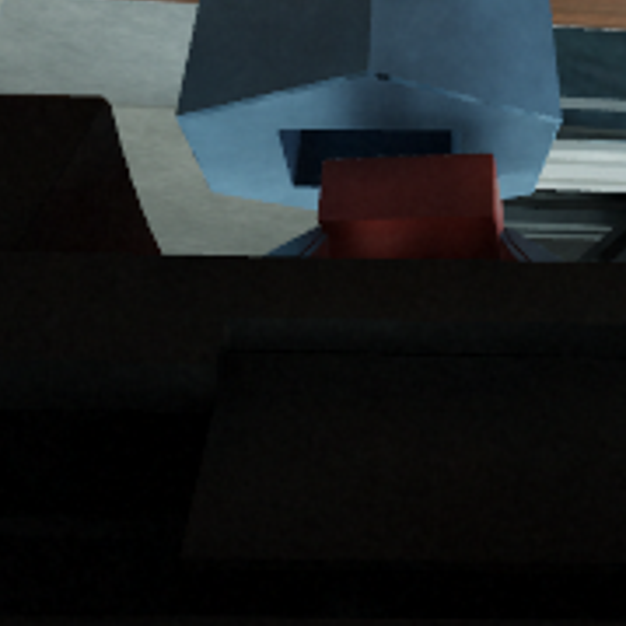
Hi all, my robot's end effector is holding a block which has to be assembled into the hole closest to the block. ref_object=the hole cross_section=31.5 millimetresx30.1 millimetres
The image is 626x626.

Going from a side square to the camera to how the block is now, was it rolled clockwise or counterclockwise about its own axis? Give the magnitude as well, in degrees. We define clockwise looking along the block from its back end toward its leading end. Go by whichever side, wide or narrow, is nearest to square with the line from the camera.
8.1 degrees counterclockwise
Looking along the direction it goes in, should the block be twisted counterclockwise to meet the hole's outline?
No.
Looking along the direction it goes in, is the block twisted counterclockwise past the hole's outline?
Yes.
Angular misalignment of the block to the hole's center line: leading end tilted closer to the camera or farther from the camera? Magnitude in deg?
2.8 degrees farther
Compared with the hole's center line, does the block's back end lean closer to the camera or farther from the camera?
Closer
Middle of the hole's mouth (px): [372, 160]
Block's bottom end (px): [417, 185]
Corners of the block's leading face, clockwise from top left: [321, 157], [493, 150], [503, 210], [352, 215]
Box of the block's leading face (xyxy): [321, 150, 503, 215]
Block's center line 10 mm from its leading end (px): [416, 246]
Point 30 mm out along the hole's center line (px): [363, 354]
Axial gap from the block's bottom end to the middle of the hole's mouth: 4.9 mm
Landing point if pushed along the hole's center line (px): [418, 157]
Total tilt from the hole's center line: 3.0 degrees
